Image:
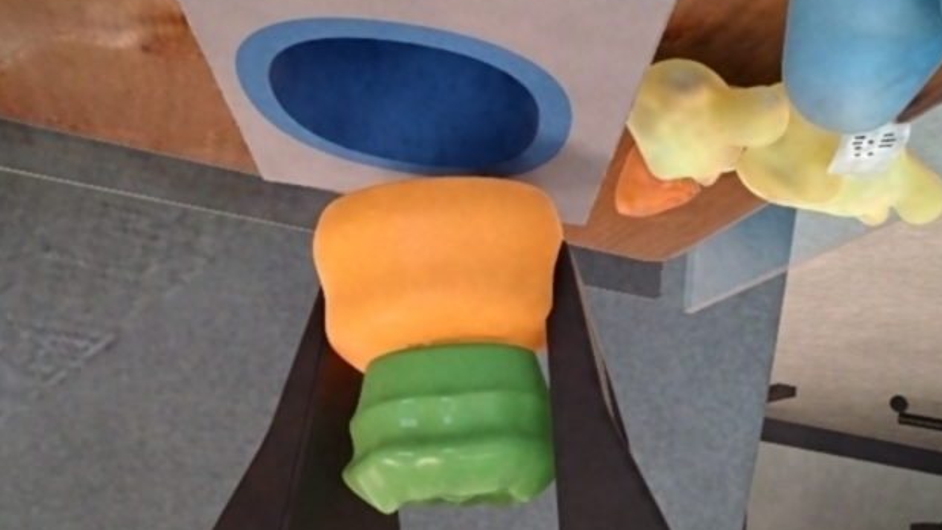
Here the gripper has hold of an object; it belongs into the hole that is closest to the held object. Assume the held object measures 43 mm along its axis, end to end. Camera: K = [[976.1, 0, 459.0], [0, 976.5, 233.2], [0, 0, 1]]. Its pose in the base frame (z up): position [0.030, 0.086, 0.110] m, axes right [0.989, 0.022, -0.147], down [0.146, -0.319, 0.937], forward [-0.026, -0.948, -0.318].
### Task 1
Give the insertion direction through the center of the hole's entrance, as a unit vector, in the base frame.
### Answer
[0.00, 0.00, -1.00]

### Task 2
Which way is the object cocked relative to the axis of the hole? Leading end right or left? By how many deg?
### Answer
left, 12°

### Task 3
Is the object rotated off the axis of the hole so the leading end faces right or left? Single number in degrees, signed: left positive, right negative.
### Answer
12

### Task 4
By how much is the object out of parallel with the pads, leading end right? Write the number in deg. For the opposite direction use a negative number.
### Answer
-1

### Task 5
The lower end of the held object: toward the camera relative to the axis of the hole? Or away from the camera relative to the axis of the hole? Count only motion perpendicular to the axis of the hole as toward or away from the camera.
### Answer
away

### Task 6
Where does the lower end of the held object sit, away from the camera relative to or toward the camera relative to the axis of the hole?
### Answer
away

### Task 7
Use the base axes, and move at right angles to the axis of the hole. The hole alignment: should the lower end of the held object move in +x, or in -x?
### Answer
-x

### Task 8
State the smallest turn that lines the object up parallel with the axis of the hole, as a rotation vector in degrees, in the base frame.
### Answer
[0, -12, 0]

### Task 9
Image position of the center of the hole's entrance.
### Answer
[405, 109]

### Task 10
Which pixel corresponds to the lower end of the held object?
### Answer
[438, 217]

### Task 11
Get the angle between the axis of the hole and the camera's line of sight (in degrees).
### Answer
65°

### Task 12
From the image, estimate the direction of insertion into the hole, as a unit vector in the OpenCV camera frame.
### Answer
[0.15, -0.94, 0.32]

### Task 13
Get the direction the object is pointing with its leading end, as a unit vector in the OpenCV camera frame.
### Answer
[-0.06, -0.95, 0.31]

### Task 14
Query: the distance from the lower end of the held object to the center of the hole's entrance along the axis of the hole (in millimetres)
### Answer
10.4 mm

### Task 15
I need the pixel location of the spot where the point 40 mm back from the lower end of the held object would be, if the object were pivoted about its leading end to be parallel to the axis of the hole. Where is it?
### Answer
[394, 483]

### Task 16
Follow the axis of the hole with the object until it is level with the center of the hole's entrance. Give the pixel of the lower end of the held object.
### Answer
[448, 155]
